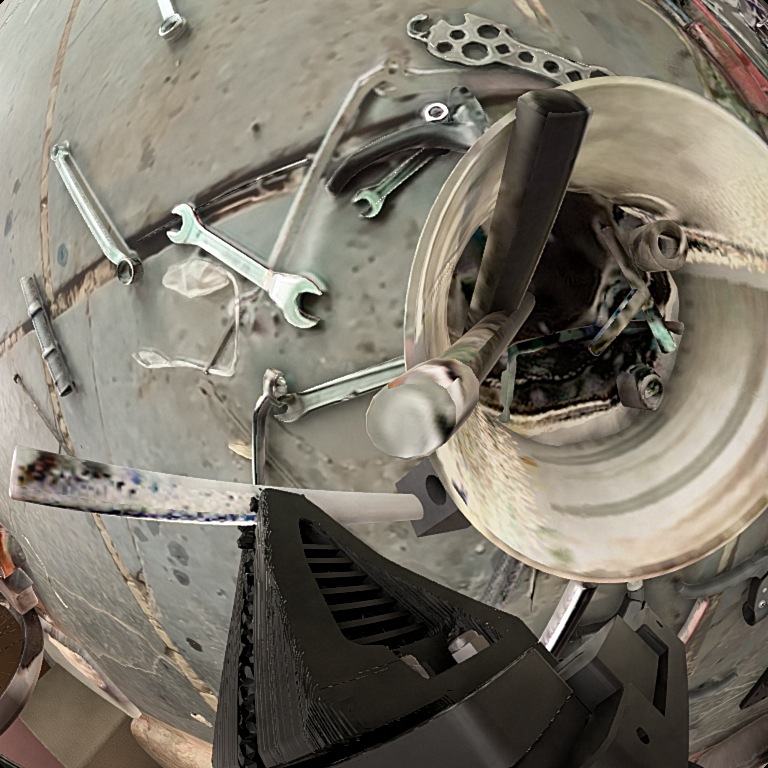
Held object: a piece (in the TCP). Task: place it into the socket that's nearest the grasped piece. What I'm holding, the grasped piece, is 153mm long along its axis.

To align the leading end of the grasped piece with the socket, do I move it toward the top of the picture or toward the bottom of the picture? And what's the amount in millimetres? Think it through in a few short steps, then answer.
Leading end at [416, 506], socket at [435, 490]
Gap along the axis ≈ 13.8 mm
Pushed straight in, it lands at [435, 504]
Its miss has a component of 14.7 px toward the bottom of the picture
Scale that way ≈ 2.02 px/mm
Offset = 14.7 / 2.02 = 7.3 mm
So: 7.3 mm up

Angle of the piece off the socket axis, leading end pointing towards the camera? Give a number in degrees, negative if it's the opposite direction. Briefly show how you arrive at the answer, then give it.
If it were straight, the piece would be seen about 43° from end-on
It's seen about 32° from end-on
Its tail end leans 43 - 32 = 11° nearer to the camera, so its leading end points further from the camera
So: -11

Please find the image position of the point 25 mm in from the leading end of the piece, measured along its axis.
[383, 507]

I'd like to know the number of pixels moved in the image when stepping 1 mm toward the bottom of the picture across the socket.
2.0

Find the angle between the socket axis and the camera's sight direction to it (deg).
40

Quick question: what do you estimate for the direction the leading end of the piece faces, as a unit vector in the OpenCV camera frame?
[0.60, 0.25, 0.76]
